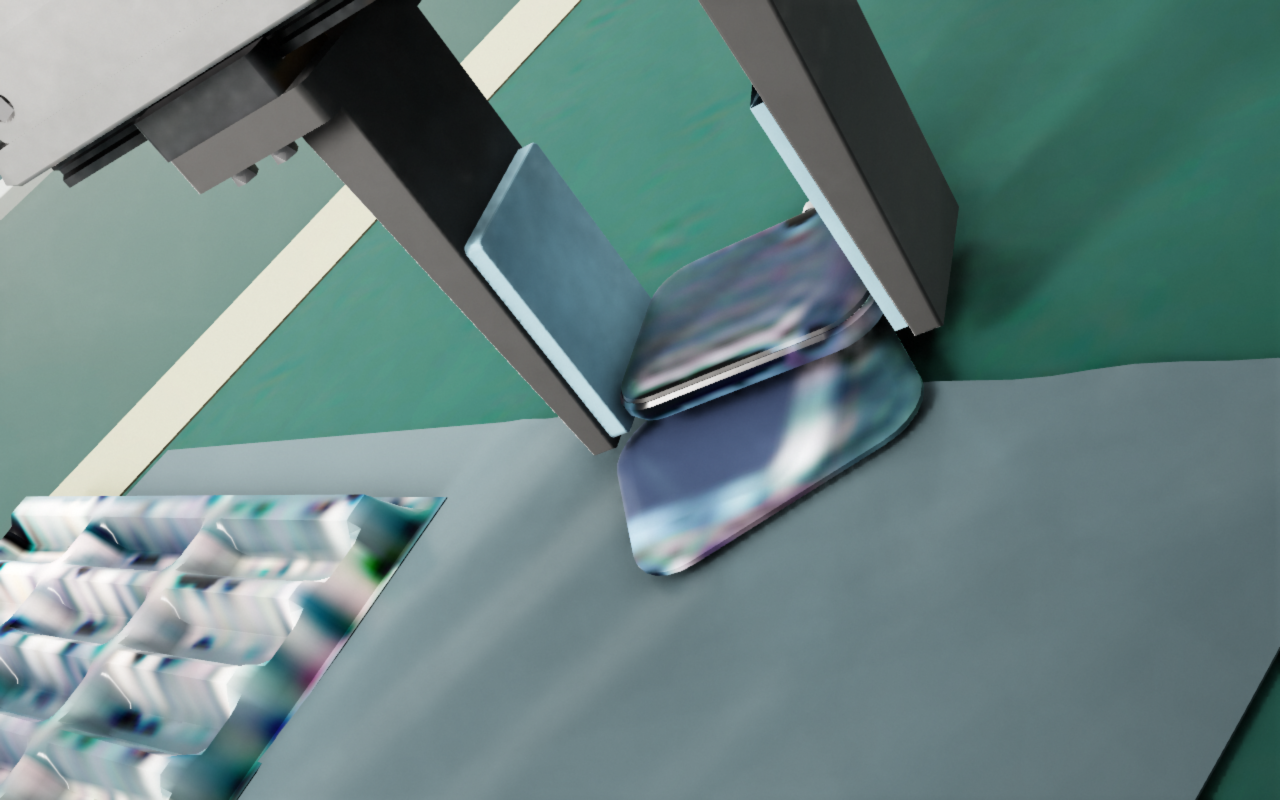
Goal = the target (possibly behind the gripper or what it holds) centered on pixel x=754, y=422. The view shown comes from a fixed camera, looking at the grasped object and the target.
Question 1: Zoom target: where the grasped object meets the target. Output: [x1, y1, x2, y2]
[590, 50, 1250, 710]
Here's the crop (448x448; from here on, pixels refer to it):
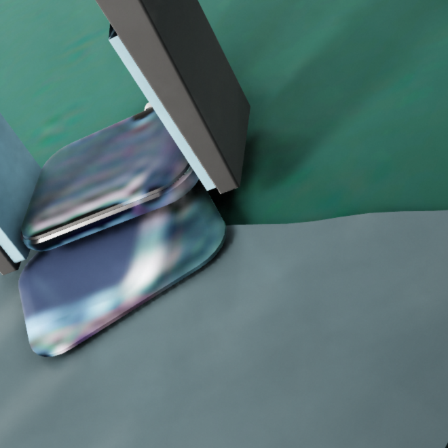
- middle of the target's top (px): [111, 252]
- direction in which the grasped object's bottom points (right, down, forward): [0.56, 0.70, 0.45]
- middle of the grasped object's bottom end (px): [123, 178]
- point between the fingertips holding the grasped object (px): [122, 188]
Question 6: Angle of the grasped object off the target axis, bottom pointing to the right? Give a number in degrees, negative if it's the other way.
-1
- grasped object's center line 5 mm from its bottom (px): [111, 161]
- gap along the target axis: 2.1 mm
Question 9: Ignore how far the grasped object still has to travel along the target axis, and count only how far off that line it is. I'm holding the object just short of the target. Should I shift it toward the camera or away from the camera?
I should shift it toward the camera.
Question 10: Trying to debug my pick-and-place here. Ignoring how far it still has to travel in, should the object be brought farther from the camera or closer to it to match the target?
Closer
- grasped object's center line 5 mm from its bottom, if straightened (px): [111, 162]
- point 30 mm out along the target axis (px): [31, 150]
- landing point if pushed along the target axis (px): [128, 184]
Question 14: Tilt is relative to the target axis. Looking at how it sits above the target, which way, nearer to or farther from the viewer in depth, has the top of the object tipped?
Away from the viewer
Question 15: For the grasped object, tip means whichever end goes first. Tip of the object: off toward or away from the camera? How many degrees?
Toward, 2°
